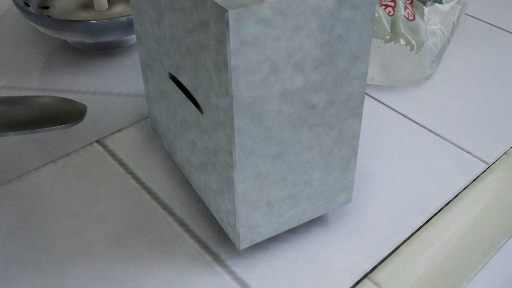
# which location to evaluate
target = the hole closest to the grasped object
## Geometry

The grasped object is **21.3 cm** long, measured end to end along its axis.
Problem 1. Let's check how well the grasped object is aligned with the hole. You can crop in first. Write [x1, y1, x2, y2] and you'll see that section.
[0, 0, 280, 280]
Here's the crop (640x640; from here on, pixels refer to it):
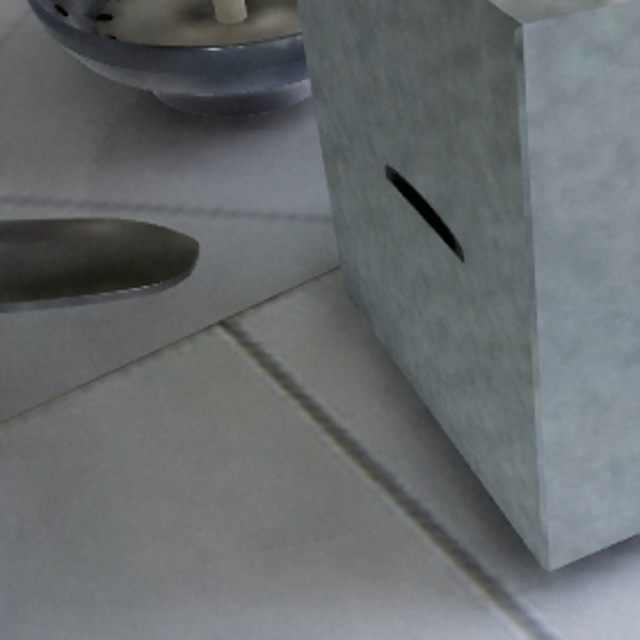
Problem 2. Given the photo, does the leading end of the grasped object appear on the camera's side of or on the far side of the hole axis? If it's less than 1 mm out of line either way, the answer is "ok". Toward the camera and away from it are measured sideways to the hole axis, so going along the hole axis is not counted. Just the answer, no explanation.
Far side
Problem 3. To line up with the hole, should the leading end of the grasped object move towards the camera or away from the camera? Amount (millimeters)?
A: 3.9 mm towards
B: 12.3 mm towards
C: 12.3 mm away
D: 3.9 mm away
A
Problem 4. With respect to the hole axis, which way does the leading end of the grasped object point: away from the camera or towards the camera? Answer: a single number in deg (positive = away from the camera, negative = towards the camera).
11
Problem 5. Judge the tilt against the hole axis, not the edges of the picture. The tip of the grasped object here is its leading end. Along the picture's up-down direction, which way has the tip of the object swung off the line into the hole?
Downward
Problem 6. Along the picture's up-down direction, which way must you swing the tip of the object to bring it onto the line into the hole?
Upward
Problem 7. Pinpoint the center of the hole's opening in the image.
x=421, y=206
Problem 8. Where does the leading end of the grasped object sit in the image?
x=196, y=246
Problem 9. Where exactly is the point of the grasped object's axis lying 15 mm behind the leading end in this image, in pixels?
x=69, y=256
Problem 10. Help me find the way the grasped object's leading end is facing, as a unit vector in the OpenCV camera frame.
[0.81, -0.12, 0.58]
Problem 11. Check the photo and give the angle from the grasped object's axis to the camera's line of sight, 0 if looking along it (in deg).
73°
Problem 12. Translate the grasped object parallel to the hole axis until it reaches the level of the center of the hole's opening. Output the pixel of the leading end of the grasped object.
x=407, y=188
